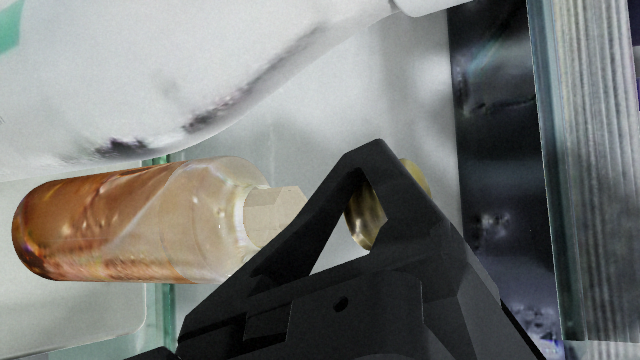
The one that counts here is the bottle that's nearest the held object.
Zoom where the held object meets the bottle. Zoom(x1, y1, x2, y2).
zoom(230, 140, 410, 320)
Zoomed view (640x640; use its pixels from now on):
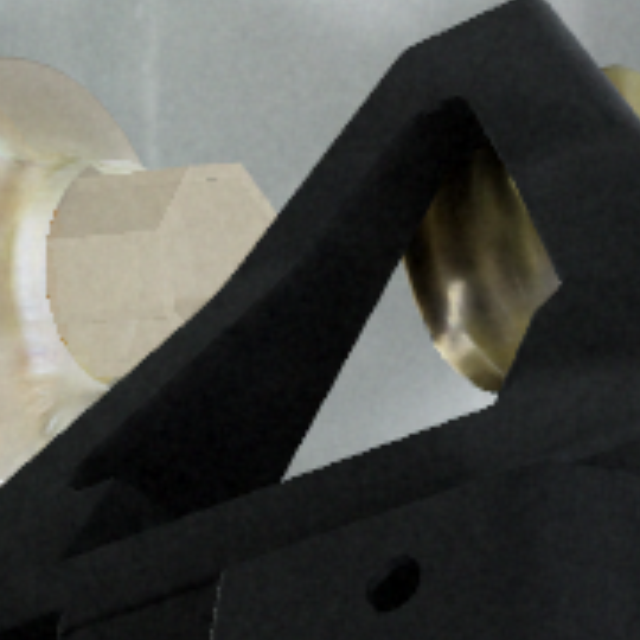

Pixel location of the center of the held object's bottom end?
[479, 247]

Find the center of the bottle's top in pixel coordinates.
[225, 264]

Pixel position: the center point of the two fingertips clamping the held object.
[555, 137]

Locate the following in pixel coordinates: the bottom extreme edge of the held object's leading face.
[508, 393]

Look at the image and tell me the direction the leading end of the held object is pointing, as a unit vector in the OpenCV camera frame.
[-0.80, 0.22, 0.55]

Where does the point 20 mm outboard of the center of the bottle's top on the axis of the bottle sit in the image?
[401, 251]

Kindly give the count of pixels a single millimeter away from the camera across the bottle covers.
6.3

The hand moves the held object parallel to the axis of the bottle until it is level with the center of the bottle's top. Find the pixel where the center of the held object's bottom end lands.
[228, 265]

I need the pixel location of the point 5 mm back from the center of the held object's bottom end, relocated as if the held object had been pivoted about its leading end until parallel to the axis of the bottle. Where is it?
[529, 243]

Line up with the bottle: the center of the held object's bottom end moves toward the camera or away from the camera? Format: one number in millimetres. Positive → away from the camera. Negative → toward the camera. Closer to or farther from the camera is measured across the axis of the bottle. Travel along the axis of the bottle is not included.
-0.6

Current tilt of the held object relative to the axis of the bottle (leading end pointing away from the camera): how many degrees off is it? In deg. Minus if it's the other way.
1

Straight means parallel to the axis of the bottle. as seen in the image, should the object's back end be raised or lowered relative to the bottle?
it should be lowered.

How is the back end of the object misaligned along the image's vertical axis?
Tilted up
